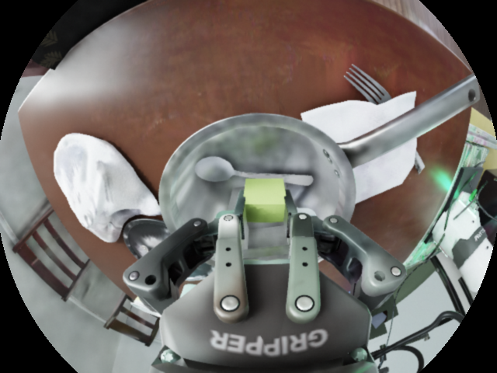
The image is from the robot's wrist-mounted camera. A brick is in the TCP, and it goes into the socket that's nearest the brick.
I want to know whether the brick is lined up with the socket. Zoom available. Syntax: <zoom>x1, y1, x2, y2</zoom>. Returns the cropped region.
<zoom>210, 160, 310, 260</zoom>
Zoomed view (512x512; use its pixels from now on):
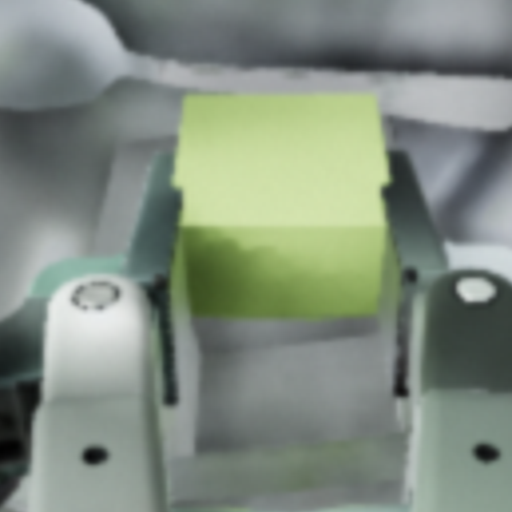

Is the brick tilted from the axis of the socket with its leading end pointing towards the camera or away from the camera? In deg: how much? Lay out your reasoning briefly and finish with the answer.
Leading end at [280, 262]
20 mm back along its center line: [281, 172]
If it were straight, that would be at [261, 166]
The difference has a component of 7.6 px towards the camera
At about 3.61 px/mm, that's 7.6 / 3.61 = 2.1 mm
Its tail end leans asin(2.1 / 20) = 6° that way, so its leading end points away from the camera
=> Away, 6°

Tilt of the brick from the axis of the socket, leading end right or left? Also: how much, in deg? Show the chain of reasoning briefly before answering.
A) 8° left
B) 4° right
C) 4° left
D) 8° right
Leading end at [280, 262]
20 mm back along its center line: [281, 172]
If it were straight, that would be at [261, 166]
The difference has a component of 18.3 px right
At about 6.42 px/mm, that's 18.3 / 6.42 = 2.9 mm
Its tail end leans asin(2.9 / 20) = 8° that way, so its leading end points left
=> A

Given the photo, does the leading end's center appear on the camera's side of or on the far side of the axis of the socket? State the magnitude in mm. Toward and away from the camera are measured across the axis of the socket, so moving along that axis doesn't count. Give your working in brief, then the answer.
Leading end at [280, 262], socket at [283, 360]
Gap along the axis ≈ 4.6 mm
Pushed straight in, it lands at [284, 282]
Its miss has a component of 76.0 px away from the camera
Scale that way ≈ 4.17 px/mm
Offset = 76.0 / 4.17 = 18.2 mm
=> Far side, 18.2 mm

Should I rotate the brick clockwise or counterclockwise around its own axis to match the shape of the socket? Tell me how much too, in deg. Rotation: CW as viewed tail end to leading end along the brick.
Counterclockwise, 1°

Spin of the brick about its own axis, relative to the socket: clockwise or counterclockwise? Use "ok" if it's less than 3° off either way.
ok
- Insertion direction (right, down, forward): [0.20, 0.83, 0.51]
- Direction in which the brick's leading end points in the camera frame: [0.05, 0.80, 0.60]
